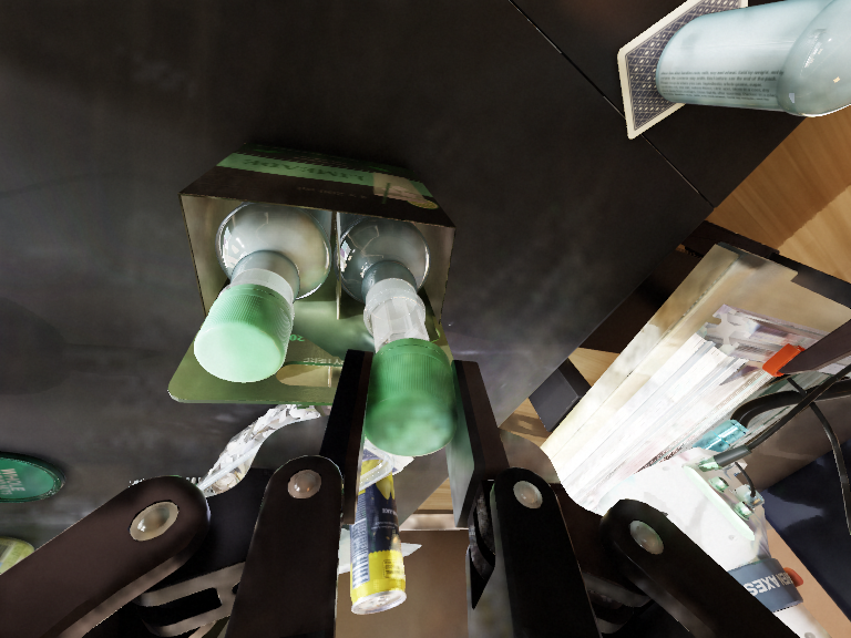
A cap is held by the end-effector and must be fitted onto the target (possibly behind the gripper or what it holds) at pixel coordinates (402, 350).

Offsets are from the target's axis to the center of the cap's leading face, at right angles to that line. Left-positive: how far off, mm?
-1.2 mm

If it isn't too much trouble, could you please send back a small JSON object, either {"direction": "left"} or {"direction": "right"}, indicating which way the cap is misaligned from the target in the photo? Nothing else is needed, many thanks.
{"direction": "right"}

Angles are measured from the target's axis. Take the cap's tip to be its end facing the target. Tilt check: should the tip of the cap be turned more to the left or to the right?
left

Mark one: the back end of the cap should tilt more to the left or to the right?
right

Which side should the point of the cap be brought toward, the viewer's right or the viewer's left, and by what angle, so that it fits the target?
The viewer's left, 9°

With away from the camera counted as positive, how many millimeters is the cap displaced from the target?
-4.7 mm

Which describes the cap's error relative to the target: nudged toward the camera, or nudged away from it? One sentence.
It's nudged toward the camera.

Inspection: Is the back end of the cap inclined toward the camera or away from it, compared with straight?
The back end is inclined 6° toward the camera.

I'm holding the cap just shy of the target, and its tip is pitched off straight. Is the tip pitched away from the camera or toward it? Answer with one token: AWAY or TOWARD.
AWAY

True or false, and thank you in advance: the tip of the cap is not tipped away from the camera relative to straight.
False
